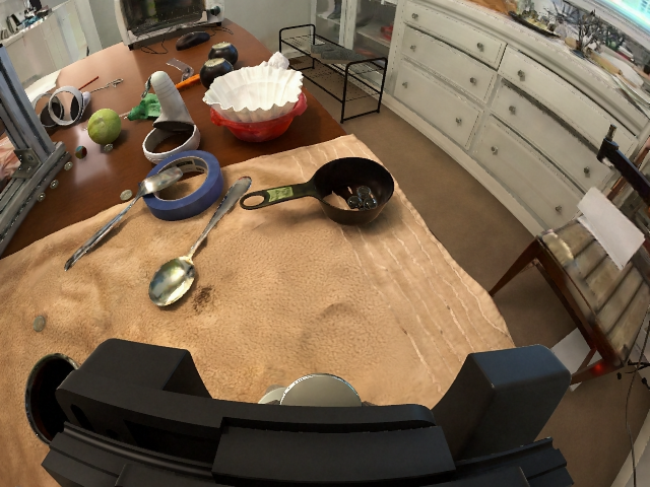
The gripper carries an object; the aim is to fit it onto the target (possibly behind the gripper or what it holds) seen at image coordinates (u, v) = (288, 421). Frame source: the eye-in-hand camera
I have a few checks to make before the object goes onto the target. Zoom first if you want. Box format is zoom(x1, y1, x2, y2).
zoom(230, 267, 450, 487)
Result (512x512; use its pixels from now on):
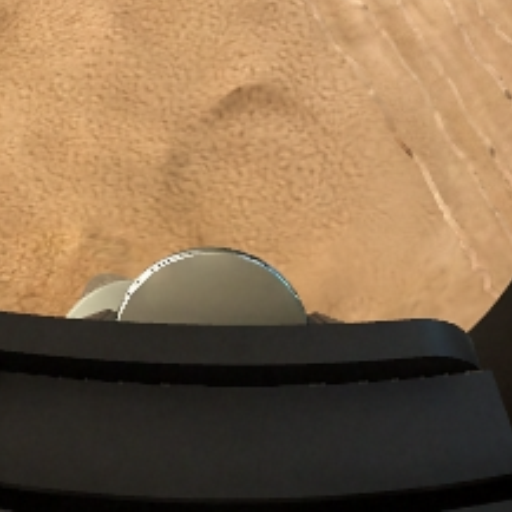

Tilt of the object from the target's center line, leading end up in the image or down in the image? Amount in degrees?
Hard to tell from this view: probably between 15° up and 17° down. I'd look again from closer, or from another side.

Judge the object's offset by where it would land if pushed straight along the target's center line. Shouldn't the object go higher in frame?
No

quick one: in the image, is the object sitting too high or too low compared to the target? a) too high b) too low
a

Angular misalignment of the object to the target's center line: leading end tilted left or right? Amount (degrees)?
Can't tell exactly from this view: somewhere between 16° left and 17° right. I'd look again from closer, or from another side.

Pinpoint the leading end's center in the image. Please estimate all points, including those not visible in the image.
(211, 341)

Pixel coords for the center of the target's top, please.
(136, 359)

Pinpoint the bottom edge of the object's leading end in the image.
(210, 433)

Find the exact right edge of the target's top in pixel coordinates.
(223, 361)

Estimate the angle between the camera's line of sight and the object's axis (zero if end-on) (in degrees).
6°

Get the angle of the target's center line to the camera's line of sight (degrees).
5°

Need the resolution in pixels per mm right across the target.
4.4

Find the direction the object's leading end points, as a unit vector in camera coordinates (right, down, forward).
[-0.02, 0.42, 0.91]

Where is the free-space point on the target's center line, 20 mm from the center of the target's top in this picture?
(128, 355)

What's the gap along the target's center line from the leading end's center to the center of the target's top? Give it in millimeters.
Hard to tell from nearly end-on: probably 2 to 20 mm. A side view would help.

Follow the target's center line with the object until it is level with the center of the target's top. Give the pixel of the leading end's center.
(211, 342)
